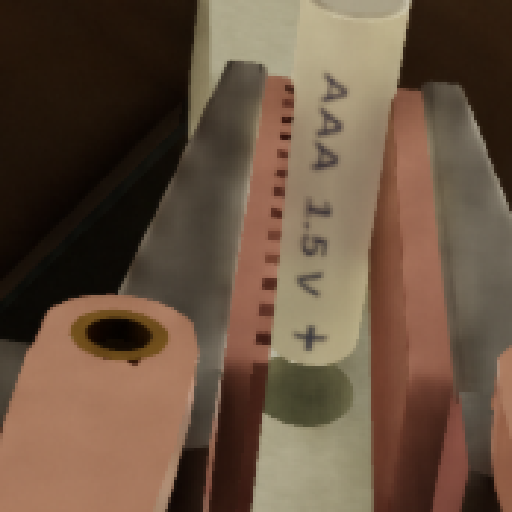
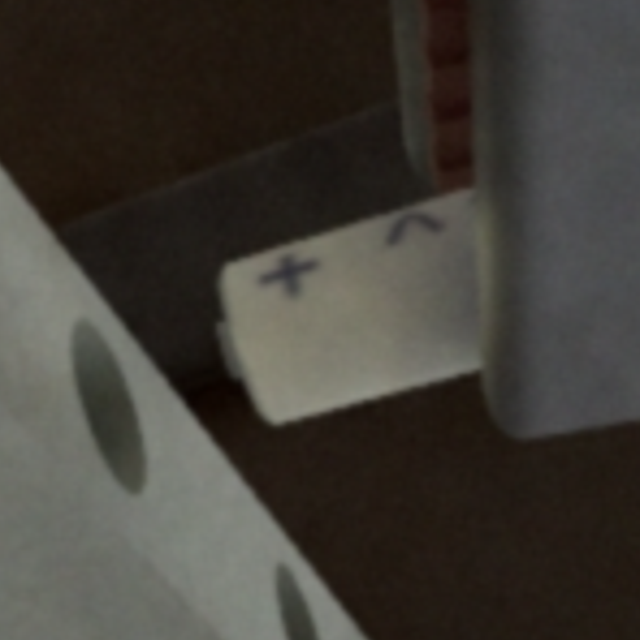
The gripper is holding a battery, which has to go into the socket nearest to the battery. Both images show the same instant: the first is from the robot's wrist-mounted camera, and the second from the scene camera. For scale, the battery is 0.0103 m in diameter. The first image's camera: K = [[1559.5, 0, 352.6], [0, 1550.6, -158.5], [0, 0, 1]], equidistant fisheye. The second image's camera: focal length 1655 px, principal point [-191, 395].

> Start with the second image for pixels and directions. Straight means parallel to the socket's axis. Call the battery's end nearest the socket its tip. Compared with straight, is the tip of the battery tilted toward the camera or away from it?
The tip is tilted 3° toward the camera.
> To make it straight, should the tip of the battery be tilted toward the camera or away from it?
The tip should be tilted 3° away from the camera.
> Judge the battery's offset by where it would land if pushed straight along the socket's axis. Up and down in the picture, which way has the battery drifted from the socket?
Up
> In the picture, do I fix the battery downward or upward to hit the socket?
Fix it downward in the picture.
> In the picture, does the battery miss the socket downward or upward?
It misses upward in the picture.
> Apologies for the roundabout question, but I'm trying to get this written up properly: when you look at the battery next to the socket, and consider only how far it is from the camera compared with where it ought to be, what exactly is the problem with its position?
It's too close to the camera
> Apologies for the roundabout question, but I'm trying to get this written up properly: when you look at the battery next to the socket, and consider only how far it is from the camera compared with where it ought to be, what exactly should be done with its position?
Move it farther from the camera
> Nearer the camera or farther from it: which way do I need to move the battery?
Farther from it.
